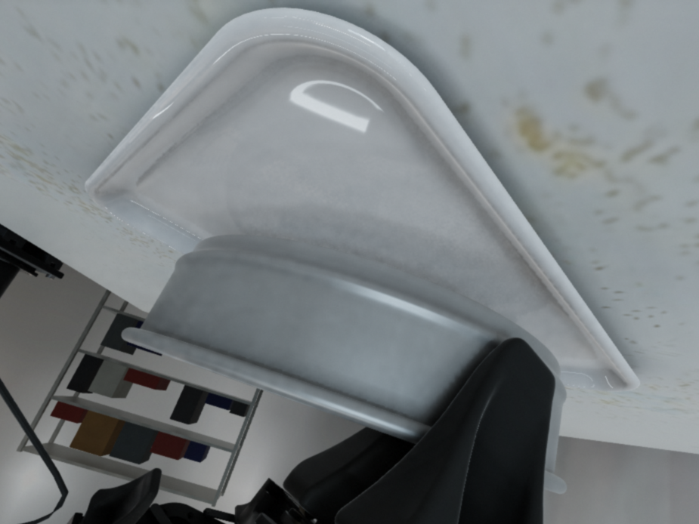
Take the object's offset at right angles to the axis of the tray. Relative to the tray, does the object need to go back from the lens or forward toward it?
Forward toward the lens, 11 mm.

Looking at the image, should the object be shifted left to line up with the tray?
No

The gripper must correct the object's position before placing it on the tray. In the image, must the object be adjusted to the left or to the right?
To the right

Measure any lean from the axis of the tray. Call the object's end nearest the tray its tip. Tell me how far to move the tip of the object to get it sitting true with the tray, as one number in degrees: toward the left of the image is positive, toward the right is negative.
2°

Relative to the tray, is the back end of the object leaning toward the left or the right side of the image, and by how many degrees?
Toward the left side, 2 degrees
